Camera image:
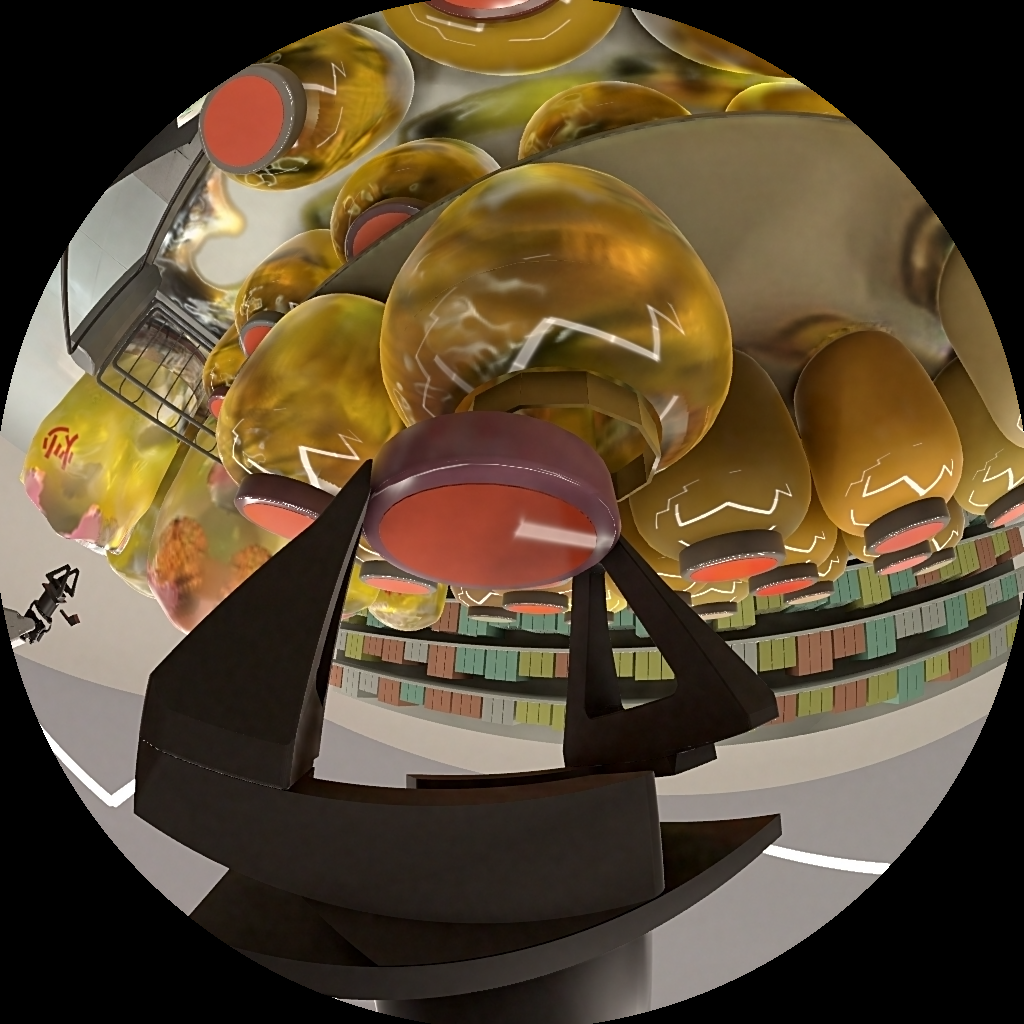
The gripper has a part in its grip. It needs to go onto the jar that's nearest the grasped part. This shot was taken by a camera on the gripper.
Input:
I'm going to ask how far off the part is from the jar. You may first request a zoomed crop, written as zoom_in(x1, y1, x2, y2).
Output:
zoom_in(250, 240, 750, 740)
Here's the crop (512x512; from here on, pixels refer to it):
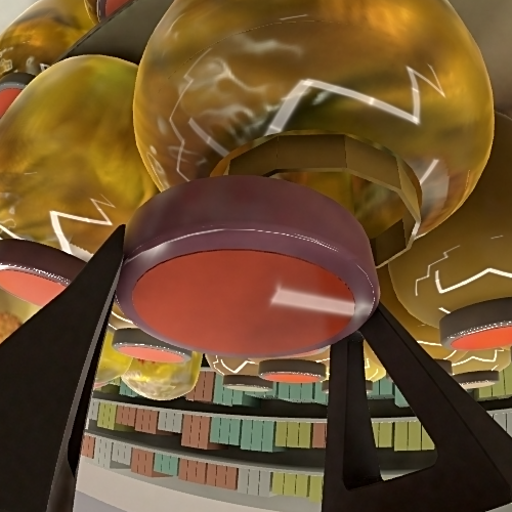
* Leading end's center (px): (245, 269)
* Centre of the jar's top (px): (315, 235)
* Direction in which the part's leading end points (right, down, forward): [0.00, -0.85, 0.53]
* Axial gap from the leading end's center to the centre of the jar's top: 1.2 cm
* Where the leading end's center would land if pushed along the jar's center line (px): (248, 234)
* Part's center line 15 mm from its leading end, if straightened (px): (240, 318)
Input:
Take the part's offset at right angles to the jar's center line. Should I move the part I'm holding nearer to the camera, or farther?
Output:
I should move it nearer.
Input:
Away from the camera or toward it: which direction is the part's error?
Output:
Away from the camera.
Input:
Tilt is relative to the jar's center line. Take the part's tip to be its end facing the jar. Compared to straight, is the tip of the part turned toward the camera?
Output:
No
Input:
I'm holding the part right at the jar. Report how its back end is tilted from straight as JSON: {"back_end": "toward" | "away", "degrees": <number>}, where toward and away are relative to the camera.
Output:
{"back_end": "toward", "degrees": 8}
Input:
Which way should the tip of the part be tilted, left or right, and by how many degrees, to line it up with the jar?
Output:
Right, 3 degrees
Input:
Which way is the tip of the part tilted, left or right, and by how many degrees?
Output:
Left, 3 degrees
